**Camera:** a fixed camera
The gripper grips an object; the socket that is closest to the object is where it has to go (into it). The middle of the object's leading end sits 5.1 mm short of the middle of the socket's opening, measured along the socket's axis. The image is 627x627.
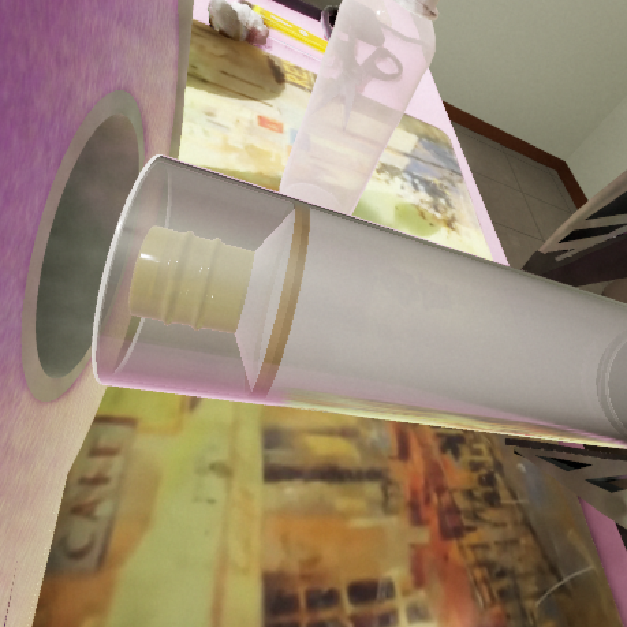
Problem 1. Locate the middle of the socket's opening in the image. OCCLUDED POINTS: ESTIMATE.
[99, 247]

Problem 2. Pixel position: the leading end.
[137, 268]

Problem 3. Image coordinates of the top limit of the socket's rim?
[131, 123]

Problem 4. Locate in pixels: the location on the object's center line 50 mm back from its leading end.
[384, 323]

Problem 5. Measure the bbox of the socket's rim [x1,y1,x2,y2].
[35, 113, 139, 378]

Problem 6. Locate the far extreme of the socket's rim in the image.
[126, 255]

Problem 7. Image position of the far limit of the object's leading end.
[156, 271]

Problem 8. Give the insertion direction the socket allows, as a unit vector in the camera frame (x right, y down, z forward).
[-0.89, -0.22, -0.39]

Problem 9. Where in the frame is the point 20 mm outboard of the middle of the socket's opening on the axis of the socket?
[226, 277]

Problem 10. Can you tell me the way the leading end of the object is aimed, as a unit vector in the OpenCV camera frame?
[-0.90, -0.22, -0.37]

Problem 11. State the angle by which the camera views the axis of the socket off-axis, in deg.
77 degrees

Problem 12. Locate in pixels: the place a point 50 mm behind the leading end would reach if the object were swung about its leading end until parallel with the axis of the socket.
[381, 323]

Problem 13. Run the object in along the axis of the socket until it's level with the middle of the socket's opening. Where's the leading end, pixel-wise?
[104, 261]

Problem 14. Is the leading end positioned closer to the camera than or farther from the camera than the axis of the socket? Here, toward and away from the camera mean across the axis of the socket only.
Farther

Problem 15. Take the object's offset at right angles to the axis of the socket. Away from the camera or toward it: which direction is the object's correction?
Toward the camera.

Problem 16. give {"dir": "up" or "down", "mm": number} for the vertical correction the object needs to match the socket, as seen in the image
{"dir": "up", "mm": 2.1}

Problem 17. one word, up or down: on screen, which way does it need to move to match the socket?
up

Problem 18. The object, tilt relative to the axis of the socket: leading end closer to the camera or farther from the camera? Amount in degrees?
Farther, 1 degree

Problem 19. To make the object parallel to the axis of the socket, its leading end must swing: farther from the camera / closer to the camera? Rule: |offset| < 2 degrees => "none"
none

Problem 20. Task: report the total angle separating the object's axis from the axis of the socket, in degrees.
1 degree
